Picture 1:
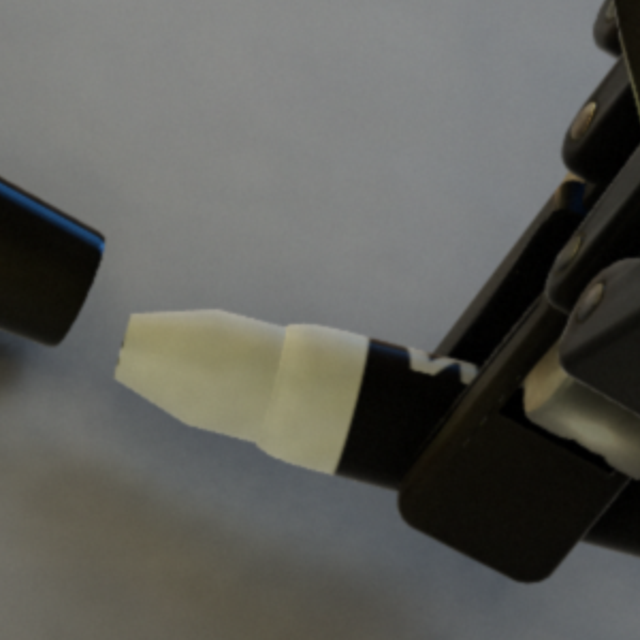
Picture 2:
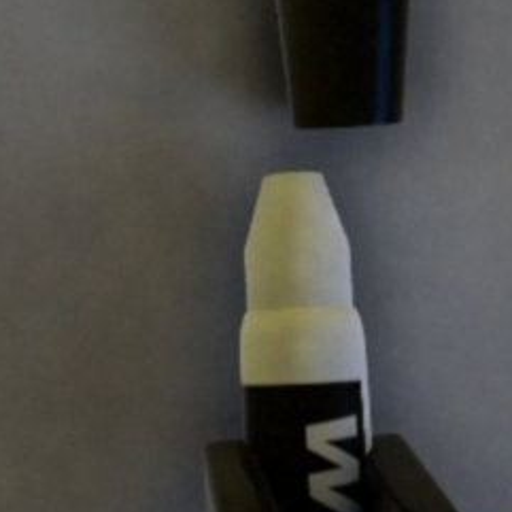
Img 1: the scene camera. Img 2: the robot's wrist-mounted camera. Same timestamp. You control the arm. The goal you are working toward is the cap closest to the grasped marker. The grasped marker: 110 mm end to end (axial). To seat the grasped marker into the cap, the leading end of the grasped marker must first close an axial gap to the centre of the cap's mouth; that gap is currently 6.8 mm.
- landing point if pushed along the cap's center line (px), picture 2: (290, 127)
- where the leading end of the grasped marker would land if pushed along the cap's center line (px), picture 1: (71, 323)
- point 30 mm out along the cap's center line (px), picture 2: (353, 334)
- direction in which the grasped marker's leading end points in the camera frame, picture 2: [-0.05, -1.00, 0.05]
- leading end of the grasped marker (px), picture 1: (122, 345)

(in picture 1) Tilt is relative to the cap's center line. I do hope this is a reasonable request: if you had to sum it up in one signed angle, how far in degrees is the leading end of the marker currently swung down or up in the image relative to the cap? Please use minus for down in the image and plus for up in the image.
-9.4°

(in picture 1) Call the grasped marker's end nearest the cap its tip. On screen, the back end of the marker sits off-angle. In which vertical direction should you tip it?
Down
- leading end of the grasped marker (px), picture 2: (292, 176)

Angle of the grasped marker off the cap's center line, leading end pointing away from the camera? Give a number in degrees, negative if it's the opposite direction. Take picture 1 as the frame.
7.8
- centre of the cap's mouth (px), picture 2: (347, 123)

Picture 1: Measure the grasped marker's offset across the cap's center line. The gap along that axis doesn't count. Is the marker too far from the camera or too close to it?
Too close to the camera, by 7.2 mm.

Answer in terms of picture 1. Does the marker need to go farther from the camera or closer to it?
Farther from the camera, by 7.2 mm.
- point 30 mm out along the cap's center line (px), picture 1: (296, 389)
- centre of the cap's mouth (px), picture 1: (76, 290)

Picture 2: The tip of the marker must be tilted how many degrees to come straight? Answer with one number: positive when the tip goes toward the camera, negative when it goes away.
+12.1°

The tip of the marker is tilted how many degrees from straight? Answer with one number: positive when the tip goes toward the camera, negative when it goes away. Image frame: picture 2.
-12.1°
